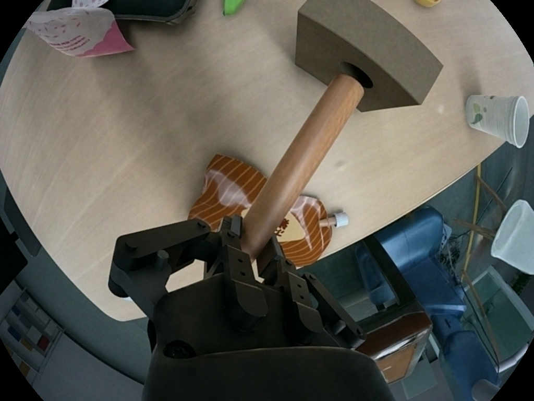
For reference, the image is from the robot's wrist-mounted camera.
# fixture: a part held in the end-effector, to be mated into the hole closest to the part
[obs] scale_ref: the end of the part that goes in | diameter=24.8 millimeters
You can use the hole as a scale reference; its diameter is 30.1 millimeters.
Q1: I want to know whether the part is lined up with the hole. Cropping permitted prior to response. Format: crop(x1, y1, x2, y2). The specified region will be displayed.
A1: crop(260, 20, 410, 170)
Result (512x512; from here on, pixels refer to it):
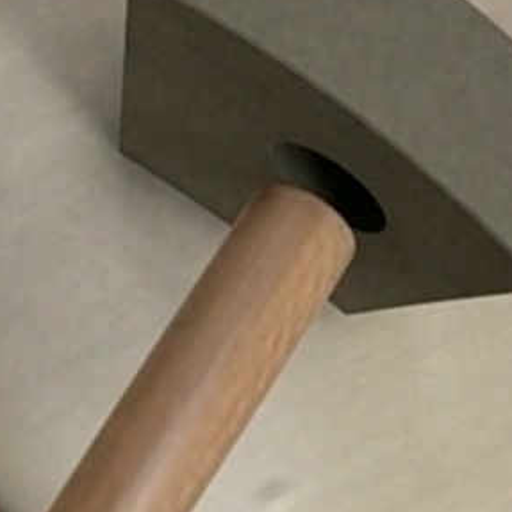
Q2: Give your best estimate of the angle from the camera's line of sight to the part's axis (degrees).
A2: 63 degrees
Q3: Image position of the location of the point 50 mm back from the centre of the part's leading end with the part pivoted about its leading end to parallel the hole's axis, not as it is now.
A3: (179, 395)
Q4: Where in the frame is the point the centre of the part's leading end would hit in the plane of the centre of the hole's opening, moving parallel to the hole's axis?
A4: (326, 191)
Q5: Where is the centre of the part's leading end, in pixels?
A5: (307, 217)
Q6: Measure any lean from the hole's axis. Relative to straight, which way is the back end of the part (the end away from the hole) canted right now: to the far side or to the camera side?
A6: Camera side
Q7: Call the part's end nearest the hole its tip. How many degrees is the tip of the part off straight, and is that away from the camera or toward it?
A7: 8°, away from the camera
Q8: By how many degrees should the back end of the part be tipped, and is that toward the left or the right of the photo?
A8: 3°, toward the left.
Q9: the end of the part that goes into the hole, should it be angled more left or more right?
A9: right
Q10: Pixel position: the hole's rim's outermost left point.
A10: (267, 148)
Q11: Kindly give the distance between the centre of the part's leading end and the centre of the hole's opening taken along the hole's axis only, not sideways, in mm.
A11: 8 mm
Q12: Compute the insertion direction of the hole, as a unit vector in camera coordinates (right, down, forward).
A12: [0.55, -0.76, -0.35]
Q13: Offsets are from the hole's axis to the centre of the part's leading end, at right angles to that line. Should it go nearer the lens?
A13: Yes
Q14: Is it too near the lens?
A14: No
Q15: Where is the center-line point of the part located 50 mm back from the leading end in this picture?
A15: (191, 400)
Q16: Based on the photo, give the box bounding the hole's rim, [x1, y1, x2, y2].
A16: [267, 142, 386, 233]
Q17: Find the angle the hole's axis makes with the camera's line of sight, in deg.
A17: 68 degrees
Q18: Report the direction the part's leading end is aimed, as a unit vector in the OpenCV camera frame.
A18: [0.53, -0.82, -0.21]
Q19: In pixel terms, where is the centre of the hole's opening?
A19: (326, 188)
